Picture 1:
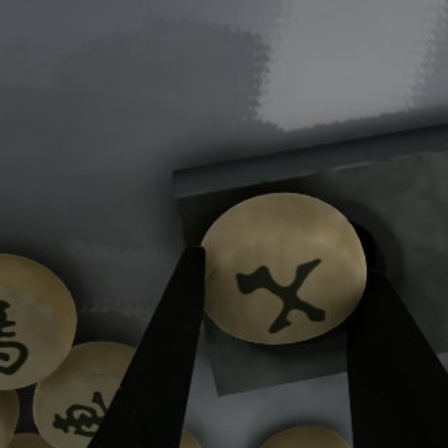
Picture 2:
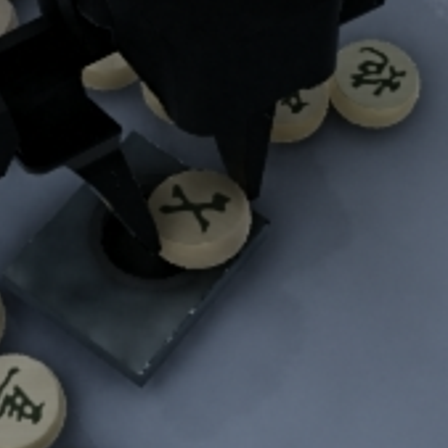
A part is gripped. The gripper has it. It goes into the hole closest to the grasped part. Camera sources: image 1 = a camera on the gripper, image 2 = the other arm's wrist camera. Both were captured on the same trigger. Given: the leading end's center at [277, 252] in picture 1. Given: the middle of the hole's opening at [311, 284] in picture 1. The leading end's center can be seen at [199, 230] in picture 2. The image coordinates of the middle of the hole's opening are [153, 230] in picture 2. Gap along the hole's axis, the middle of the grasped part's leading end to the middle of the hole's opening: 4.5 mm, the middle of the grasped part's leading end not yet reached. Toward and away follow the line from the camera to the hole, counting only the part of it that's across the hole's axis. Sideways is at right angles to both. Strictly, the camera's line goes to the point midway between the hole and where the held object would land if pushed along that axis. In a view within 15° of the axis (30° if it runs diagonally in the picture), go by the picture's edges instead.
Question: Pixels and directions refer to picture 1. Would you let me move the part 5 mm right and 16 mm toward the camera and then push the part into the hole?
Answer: No. That move goes the wrong way. Tilt the part's back end 8 deg right and 10 deg toward the camera, pivoting on its leading end. Shift the part 5 mm right and 16 mm away from the camera. Then slide it straight in.
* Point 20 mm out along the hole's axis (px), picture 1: [333, 336]
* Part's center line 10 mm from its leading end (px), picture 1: [282, 284]
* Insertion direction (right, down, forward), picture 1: [-0.13, -0.51, 0.85]
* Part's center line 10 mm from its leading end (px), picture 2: [196, 212]
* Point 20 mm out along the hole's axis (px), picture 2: [152, 204]
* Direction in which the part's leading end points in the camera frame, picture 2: [0.11, 0.53, 0.84]
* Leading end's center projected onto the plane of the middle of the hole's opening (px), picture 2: [199, 235]
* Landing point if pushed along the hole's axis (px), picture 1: [273, 242]
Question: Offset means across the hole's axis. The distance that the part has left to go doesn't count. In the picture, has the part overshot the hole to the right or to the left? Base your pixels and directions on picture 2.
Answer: It has overshot to the right.
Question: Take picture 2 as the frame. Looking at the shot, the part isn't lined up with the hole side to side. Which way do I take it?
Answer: Left
